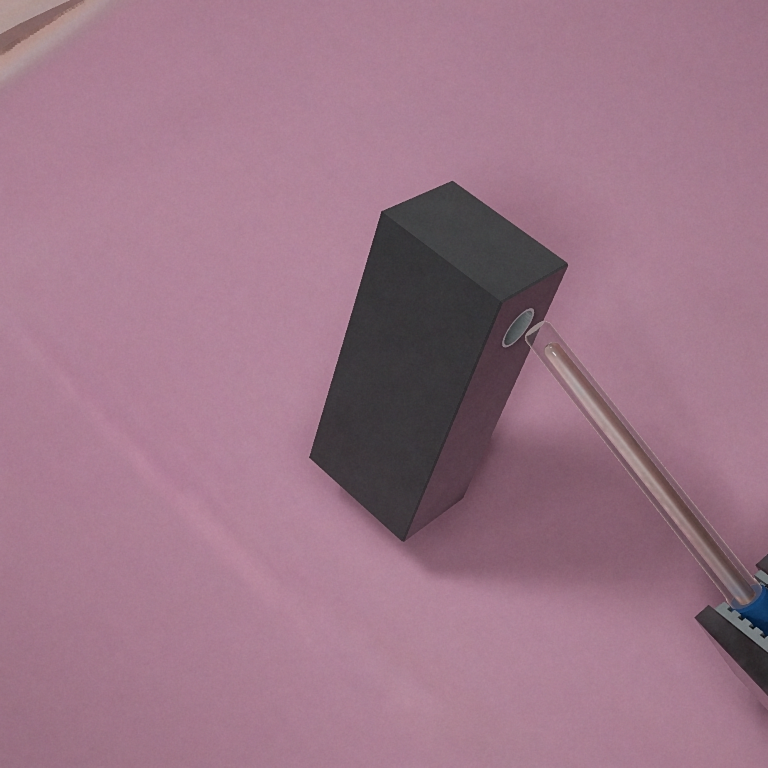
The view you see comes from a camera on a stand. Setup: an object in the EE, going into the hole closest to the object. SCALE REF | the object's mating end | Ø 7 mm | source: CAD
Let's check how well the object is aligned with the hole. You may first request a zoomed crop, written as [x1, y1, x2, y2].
[440, 230, 640, 430]
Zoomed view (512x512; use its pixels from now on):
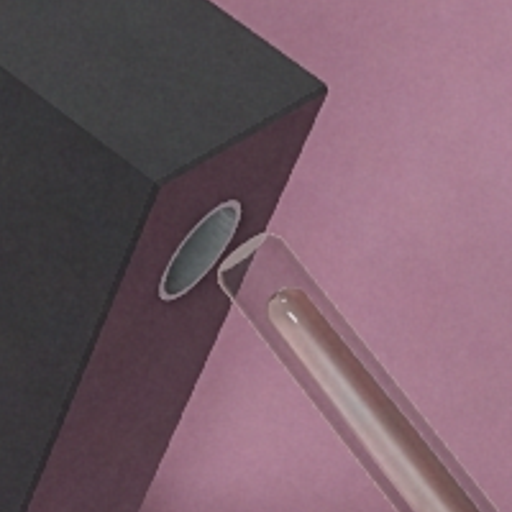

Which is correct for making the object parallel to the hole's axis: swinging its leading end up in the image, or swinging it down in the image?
down

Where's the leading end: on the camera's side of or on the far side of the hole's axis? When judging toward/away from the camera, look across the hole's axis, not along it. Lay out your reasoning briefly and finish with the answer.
Leading end at (243, 251), hole at (200, 250)
Gap along the axis ≈ 5.3 mm
Pushed straight in, it lands at (197, 217)
Its miss has a component of 22.7 px towards the camera
Scale that way ≈ 3.53 px/mm
Offset = 22.7 / 3.53 = 6.4 mm
=> camera's side

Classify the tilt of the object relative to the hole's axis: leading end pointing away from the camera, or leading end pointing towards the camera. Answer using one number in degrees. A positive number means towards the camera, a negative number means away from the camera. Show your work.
If it were straight, the object would be seen about 72° from end-on
It's seen about 102° from end-on
Its rear end leans 102 - 72 = 30° away from the camera, so its leading end points towards the camera
=> +30

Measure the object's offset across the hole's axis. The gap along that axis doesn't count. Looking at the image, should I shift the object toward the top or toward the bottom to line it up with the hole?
Shift it toward the bottom of the image.

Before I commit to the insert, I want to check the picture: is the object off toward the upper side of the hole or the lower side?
It's off toward the upper side in the picture.

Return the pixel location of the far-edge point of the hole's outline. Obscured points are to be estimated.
(213, 260)

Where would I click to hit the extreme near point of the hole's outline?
(186, 240)

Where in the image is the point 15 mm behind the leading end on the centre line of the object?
(345, 380)

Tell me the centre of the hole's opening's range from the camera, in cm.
26.0 cm

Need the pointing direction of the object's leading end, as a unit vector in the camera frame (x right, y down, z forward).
[-0.63, -0.76, -0.16]

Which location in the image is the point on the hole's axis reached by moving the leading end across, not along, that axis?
(244, 284)
